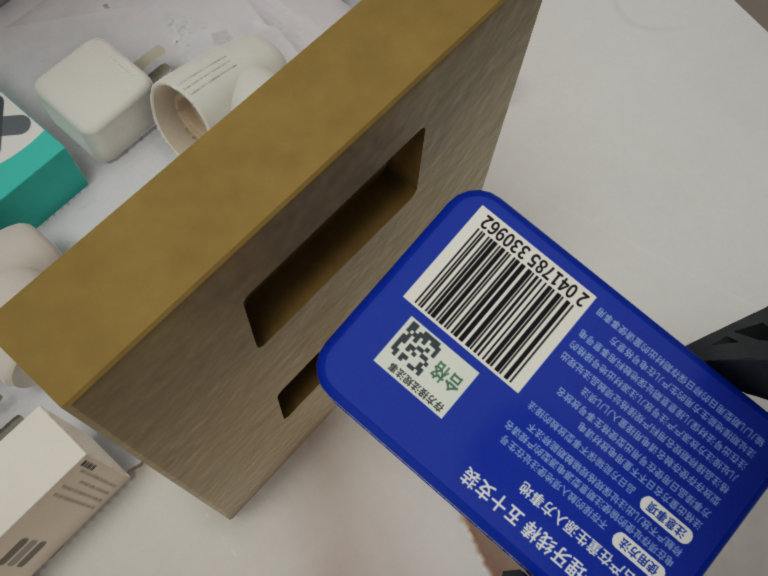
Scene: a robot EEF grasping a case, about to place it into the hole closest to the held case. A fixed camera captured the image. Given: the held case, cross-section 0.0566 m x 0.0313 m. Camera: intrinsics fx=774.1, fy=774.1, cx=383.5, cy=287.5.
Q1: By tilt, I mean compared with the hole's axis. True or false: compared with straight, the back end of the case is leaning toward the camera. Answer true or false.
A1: false

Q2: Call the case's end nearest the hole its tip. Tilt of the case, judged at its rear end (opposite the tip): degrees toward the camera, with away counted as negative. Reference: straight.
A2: -5°

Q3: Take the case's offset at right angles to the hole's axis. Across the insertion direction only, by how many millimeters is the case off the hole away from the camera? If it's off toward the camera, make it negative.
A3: +3.4 mm
